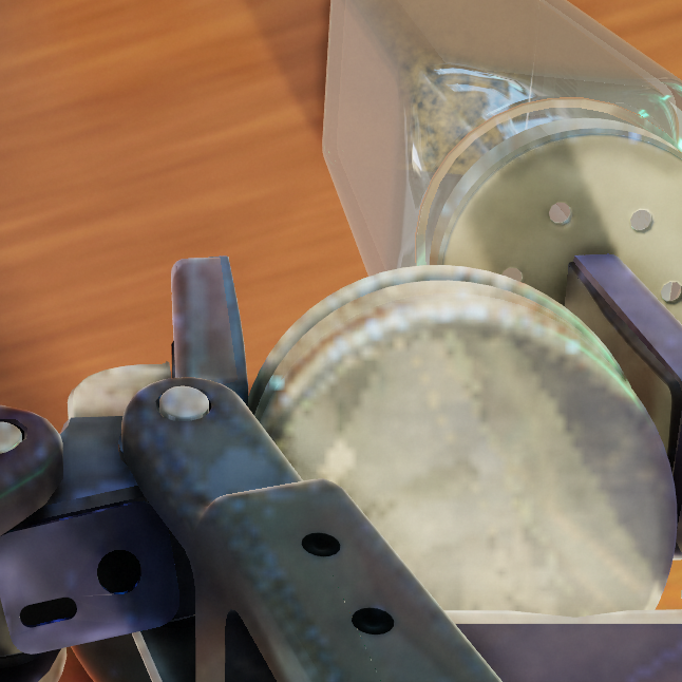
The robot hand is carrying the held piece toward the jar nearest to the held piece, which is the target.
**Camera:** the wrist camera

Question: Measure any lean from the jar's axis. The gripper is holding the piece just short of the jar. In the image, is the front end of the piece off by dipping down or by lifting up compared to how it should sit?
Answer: down
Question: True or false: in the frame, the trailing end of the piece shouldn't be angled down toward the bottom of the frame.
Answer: False
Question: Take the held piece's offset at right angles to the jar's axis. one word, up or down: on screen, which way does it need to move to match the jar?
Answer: up
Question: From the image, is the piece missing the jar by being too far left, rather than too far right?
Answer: Yes
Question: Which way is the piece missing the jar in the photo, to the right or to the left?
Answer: It's missing it to the left.
